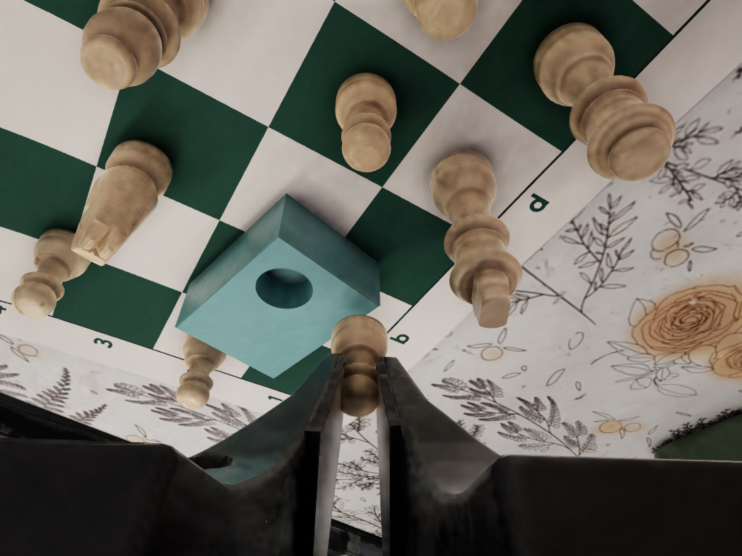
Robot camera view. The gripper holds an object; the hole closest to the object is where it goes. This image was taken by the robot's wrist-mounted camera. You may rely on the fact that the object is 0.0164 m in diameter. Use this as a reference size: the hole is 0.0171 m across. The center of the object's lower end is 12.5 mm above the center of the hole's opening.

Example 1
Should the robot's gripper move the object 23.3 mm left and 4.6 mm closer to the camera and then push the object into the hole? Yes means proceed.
No. Tilt the object's tail end 10° farther from the camera, pivoting on its leading end. Then make that move, and slide it straight in.
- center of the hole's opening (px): [284, 289]
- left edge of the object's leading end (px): [331, 333]
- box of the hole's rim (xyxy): [255, 268, 313, 308]
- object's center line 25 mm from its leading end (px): [357, 399]
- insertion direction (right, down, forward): [-0.01, -0.69, 0.73]
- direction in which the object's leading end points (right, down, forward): [0.00, -0.55, 0.84]
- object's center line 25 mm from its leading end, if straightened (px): [359, 410]
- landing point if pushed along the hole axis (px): [359, 305]
